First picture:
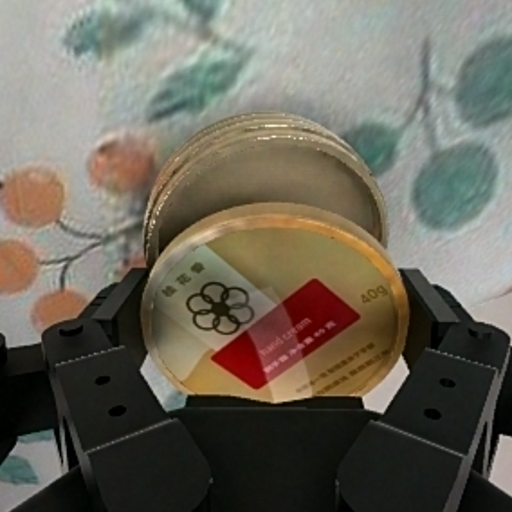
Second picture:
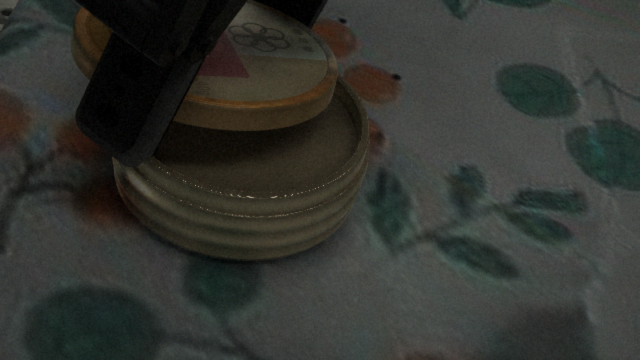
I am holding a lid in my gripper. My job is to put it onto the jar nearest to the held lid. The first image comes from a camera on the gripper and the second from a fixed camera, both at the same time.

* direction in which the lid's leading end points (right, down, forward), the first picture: [0.01, -0.47, 0.88]
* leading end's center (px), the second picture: (204, 63)
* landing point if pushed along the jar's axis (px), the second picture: (201, 87)
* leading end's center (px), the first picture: (274, 314)

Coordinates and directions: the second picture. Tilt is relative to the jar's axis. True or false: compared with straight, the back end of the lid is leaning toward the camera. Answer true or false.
false
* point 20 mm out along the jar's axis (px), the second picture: (254, 54)
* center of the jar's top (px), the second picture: (245, 110)

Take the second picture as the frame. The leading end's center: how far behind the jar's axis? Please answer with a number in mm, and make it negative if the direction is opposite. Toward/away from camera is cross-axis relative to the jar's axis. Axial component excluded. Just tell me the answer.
8
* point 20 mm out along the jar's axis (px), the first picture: (288, 296)
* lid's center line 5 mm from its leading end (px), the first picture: (274, 327)
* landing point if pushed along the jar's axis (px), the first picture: (269, 296)

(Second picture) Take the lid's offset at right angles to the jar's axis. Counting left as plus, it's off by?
13 mm

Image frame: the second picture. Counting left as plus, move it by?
-13 mm
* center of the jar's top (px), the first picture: (273, 253)
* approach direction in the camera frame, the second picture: [-0.16, 0.73, 0.66]
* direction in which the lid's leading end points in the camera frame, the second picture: [-0.22, 0.84, 0.50]

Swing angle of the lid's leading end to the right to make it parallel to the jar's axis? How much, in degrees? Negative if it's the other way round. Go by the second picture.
4

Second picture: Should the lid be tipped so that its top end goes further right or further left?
left

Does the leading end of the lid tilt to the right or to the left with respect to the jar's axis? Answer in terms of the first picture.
right
